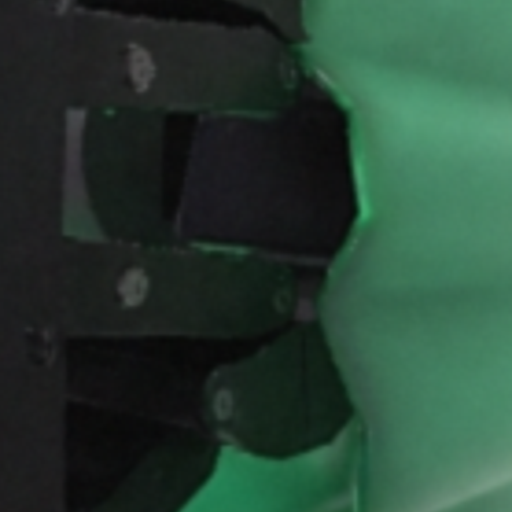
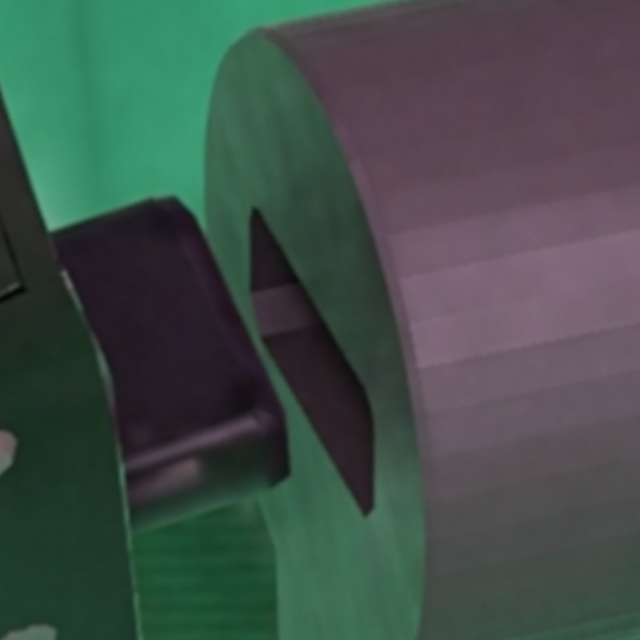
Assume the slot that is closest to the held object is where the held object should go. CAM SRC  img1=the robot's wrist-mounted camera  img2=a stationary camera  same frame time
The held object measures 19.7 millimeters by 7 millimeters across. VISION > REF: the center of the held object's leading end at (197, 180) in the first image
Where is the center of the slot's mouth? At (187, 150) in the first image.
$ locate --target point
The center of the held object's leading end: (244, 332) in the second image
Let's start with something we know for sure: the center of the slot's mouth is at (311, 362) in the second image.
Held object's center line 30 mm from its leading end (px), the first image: (345, 189)
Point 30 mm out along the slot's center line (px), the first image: (310, 154)
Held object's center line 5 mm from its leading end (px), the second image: (164, 359)
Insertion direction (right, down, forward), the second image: [0.95, -0.19, 0.25]
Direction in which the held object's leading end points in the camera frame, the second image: [0.94, -0.30, 0.17]
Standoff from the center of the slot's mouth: 2.5 mm
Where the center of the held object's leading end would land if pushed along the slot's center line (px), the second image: (285, 324)
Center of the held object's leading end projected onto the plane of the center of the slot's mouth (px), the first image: (188, 180)
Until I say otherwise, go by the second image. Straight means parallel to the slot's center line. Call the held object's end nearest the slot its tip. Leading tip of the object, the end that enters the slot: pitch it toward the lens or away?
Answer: Away
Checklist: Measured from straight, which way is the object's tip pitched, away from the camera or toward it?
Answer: The tip is pitched 5° toward the camera.
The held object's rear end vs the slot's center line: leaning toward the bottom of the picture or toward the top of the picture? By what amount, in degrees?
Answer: Down, 6°
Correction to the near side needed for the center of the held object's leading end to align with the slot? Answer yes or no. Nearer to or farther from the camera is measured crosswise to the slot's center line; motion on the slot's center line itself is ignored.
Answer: Yes
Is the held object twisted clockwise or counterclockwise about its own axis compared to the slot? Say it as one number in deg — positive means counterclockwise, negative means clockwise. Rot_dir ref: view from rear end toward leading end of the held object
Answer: -13
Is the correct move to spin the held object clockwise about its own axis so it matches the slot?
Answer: No
